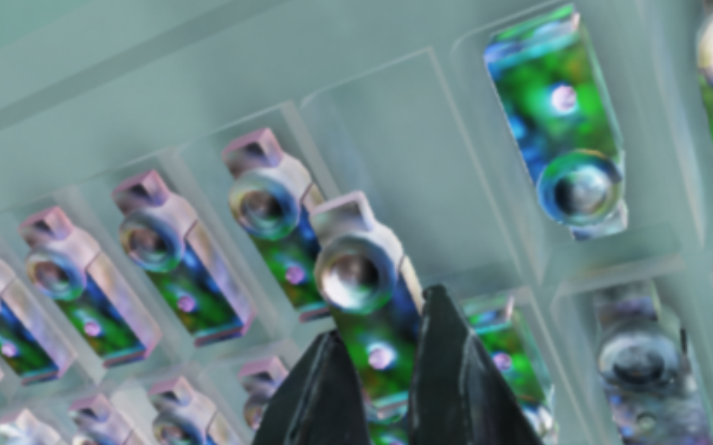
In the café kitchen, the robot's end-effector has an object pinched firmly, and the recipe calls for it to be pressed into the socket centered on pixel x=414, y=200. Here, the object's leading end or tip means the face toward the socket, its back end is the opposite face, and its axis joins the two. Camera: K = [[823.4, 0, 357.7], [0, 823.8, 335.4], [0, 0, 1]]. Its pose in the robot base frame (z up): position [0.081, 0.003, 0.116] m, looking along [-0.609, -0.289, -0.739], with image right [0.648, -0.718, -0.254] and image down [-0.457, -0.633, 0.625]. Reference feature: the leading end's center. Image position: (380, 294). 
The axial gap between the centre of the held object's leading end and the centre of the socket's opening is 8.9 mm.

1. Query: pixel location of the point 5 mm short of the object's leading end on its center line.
(375, 307)
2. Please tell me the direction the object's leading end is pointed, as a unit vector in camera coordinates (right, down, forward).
[0.17, -0.42, 0.89]
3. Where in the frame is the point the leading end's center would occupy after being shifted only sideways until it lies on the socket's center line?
(401, 231)
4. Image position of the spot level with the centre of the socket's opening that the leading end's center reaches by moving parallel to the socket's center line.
(393, 262)
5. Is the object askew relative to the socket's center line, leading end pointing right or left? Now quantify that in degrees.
0°
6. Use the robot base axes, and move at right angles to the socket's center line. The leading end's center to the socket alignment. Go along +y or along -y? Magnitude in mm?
+y, 5.8 mm
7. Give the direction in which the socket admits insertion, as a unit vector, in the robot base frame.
[0.00, 0.00, -1.00]
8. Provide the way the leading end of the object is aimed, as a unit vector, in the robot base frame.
[-0.24, -0.11, -0.96]
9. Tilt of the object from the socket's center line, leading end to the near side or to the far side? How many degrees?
Far side, 15°
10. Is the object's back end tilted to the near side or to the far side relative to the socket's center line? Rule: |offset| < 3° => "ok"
Near side
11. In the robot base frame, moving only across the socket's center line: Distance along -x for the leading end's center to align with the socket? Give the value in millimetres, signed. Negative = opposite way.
-10.8
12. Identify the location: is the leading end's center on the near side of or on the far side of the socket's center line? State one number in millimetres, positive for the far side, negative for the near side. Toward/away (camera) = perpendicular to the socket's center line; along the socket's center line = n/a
12.2
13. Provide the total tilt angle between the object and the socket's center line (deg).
15°
